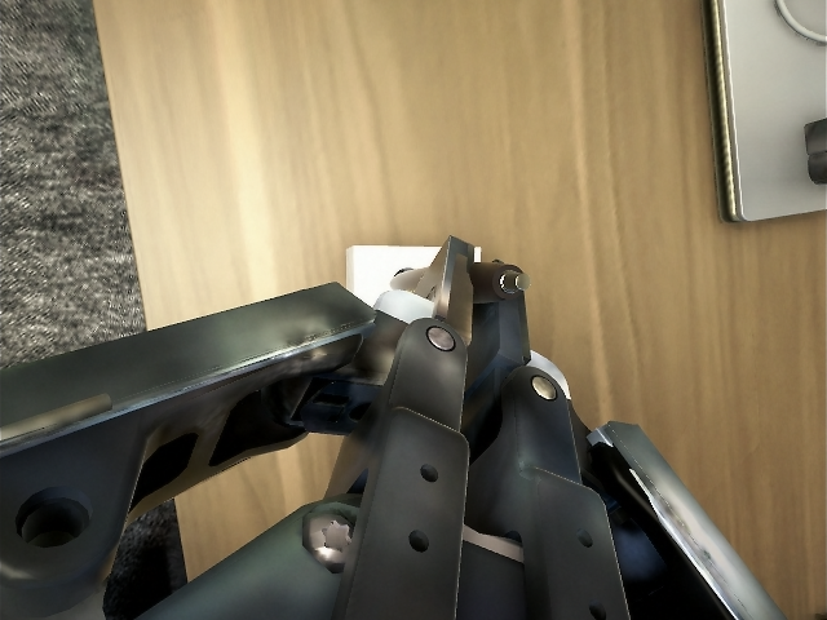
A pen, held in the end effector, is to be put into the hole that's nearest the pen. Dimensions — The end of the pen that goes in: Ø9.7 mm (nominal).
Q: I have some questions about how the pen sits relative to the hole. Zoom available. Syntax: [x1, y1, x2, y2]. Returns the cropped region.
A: [320, 220, 450, 350]
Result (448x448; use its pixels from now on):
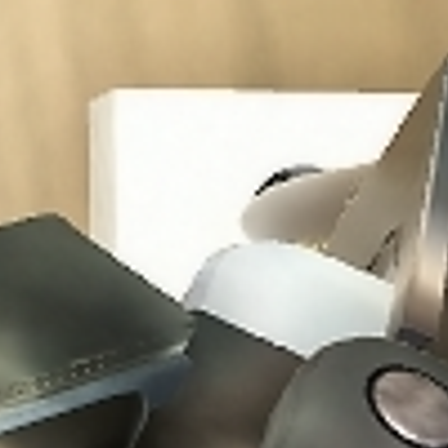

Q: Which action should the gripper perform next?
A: Shift the pen 5.9 mm to the right. Then push it straight in.
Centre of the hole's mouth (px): [304, 222]
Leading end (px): [260, 221]
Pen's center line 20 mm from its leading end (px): [290, 221]
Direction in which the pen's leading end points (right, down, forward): [-0.20, -0.04, 0.98]

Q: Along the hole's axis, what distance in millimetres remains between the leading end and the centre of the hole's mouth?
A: Can't tell exactly from nearly end-on: about 0 to 10 mm. A side view would settle it.
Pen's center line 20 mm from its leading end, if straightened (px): [289, 225]
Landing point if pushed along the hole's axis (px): [257, 221]
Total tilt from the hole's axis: 2 degrees
